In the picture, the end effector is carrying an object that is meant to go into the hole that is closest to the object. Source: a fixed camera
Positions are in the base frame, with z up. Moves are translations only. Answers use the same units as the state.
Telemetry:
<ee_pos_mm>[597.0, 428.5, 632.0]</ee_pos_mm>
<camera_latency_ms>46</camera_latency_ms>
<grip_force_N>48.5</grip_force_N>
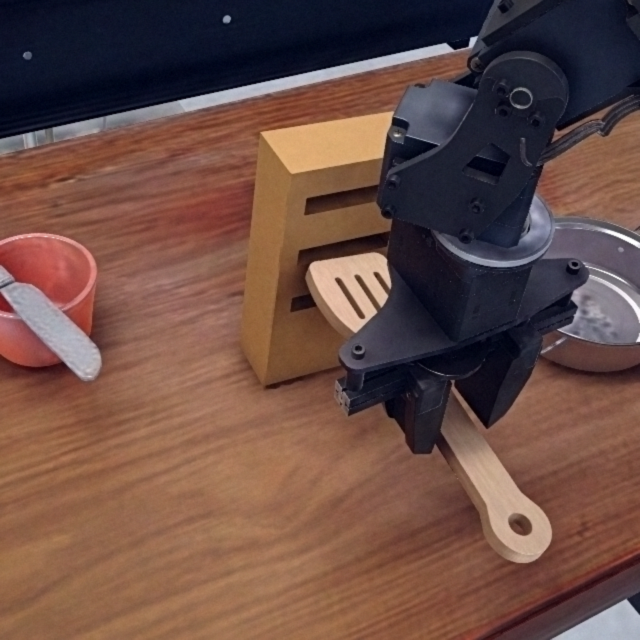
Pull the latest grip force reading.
48.5 N
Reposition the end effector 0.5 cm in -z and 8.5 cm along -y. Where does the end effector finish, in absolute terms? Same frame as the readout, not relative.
[597.0, 343.5, 627.0]
